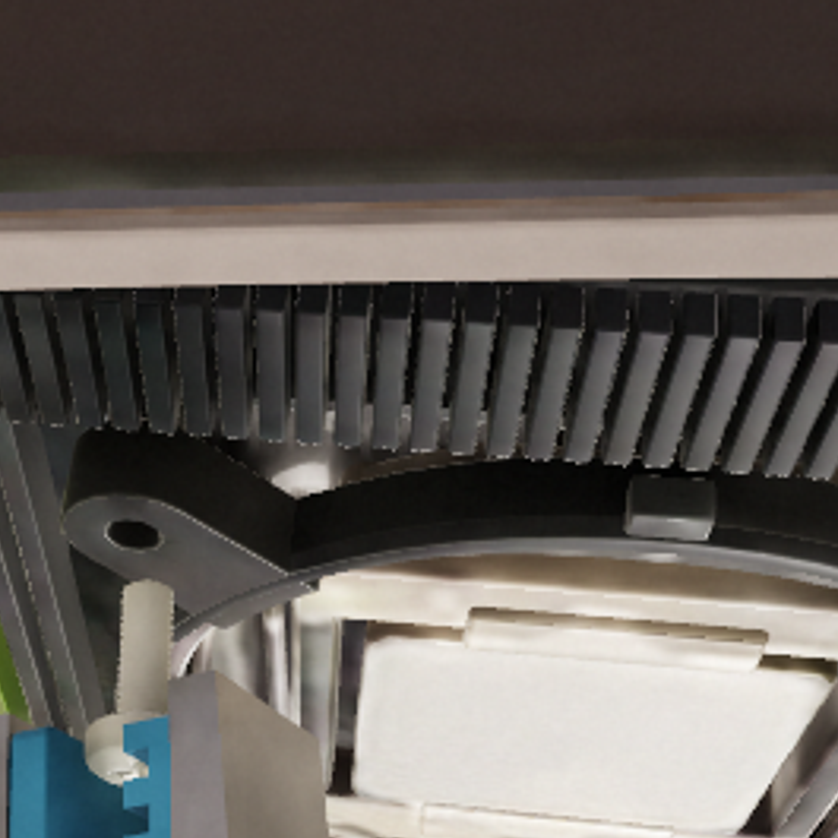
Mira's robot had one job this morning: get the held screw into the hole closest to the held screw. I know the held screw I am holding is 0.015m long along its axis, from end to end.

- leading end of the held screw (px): (148, 588)
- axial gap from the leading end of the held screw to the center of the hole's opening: 6 mm
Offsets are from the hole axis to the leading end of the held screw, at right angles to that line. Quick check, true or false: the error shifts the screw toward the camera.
True
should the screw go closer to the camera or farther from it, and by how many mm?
farther from the camera, 2 mm
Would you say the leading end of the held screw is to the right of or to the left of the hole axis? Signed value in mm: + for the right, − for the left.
2
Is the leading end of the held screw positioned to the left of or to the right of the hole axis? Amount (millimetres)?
right, 2 mm
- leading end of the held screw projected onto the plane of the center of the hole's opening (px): (158, 527)
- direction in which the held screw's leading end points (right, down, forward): [0.05, -0.91, 0.42]
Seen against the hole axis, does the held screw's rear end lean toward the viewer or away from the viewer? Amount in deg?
0°
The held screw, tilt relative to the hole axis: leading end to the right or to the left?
left
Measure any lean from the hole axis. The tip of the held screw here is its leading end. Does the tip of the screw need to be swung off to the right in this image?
Yes.
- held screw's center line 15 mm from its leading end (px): (141, 770)
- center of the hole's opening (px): (133, 536)
